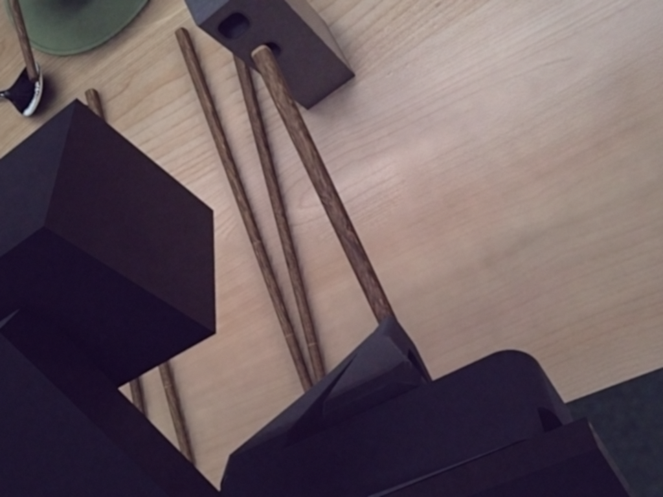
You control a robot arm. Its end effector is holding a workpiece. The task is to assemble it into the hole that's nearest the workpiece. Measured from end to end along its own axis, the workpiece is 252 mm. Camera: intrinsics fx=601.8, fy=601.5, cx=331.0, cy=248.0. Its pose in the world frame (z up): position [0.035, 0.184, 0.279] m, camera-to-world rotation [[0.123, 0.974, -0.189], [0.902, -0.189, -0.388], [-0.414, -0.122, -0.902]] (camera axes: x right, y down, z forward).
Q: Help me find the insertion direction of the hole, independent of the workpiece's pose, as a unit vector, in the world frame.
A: [-0.94, -0.34, 0.00]
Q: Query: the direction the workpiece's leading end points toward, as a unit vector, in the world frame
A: [-0.95, -0.32, -0.02]
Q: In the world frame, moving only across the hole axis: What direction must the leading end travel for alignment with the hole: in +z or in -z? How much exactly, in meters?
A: 0.0016 m +z
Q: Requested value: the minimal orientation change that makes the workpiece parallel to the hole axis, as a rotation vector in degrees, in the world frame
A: [0, 1, 2]
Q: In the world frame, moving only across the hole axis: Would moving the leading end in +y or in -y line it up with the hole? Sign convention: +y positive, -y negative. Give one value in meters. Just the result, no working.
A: -0.0043
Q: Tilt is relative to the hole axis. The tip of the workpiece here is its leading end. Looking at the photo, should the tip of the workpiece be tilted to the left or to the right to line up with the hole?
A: To the left.
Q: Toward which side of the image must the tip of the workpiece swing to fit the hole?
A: Left
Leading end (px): [260, 51]
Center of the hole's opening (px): [233, 25]
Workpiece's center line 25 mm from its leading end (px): [283, 101]
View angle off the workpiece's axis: 52°
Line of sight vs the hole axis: 50°
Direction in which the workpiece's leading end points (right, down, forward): [-0.39, -0.86, 0.32]
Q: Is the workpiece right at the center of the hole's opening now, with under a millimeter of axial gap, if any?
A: No
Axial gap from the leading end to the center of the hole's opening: 0.0169 m
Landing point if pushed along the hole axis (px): [244, 20]
